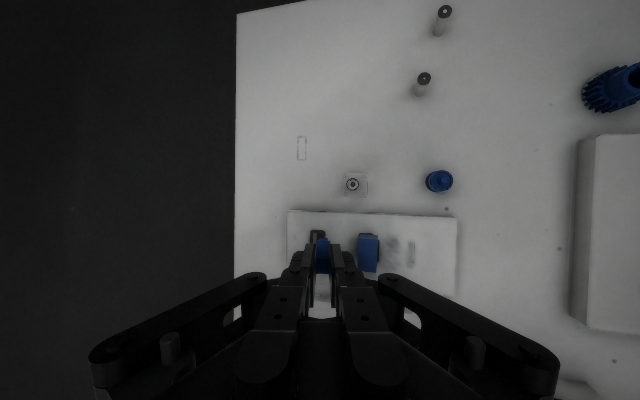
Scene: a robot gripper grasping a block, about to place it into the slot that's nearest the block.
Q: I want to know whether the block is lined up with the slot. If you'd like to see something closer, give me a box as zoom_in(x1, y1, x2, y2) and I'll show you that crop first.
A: zoom_in(260, 200, 360, 300)
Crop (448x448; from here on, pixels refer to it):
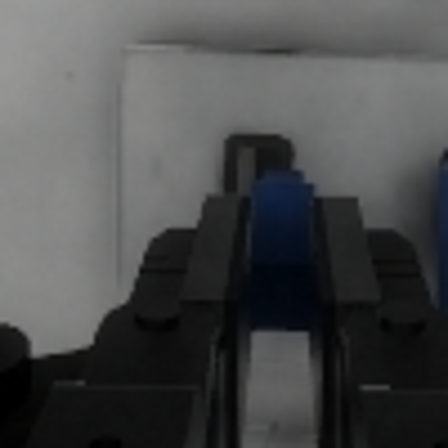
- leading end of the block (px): (281, 223)
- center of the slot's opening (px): (257, 206)
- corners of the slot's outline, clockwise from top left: (236, 146), (281, 148), (278, 267), (234, 263)
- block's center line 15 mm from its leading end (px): (280, 261)
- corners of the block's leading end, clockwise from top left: (262, 169), (303, 170), (299, 277), (259, 276)
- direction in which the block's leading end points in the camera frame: [0.01, -0.17, 0.99]
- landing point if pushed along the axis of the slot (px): (286, 219)

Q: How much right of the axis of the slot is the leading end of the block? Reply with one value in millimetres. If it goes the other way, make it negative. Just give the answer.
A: 4.8

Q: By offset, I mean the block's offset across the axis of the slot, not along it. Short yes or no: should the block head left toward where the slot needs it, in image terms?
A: Yes

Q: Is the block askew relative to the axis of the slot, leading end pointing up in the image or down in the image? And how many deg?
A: 8.2 degrees up

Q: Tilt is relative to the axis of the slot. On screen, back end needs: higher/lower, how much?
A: Higher, 8.2°

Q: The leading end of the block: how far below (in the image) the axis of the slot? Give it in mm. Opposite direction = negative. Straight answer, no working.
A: 1.8

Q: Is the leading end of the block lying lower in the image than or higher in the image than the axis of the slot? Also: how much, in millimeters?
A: 1.8 mm lower

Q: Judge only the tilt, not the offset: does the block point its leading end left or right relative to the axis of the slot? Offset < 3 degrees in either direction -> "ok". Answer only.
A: left

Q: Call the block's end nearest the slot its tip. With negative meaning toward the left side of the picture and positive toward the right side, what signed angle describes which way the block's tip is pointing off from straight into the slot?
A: -14.1°

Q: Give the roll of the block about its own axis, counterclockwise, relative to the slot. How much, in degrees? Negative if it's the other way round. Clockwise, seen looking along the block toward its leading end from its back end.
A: -1.7
